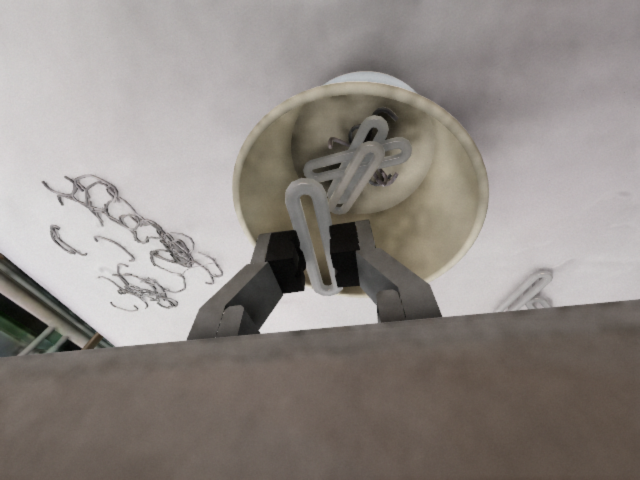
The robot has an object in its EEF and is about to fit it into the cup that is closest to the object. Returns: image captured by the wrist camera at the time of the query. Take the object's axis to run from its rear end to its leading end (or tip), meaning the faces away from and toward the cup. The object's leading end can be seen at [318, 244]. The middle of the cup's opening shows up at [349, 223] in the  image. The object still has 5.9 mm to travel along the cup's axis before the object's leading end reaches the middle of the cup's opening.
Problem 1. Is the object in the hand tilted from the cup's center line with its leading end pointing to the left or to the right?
left
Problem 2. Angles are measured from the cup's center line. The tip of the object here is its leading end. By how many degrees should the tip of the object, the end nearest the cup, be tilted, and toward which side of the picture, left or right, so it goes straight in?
9° to the right
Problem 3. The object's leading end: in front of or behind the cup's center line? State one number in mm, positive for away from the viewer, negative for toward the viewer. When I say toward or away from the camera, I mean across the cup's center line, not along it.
9
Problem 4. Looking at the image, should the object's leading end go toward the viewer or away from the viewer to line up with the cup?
toward
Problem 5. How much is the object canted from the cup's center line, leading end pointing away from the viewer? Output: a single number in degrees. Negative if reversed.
1
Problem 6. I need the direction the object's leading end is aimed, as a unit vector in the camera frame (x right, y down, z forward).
[0.01, -0.66, 0.75]
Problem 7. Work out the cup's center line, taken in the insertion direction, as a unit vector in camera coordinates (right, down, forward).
[0.17, -0.65, 0.74]
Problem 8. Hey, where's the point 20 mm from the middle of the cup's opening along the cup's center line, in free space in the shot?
[344, 259]
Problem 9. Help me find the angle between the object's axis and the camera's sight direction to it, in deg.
42
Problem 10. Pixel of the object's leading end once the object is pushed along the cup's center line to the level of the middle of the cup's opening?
[320, 235]
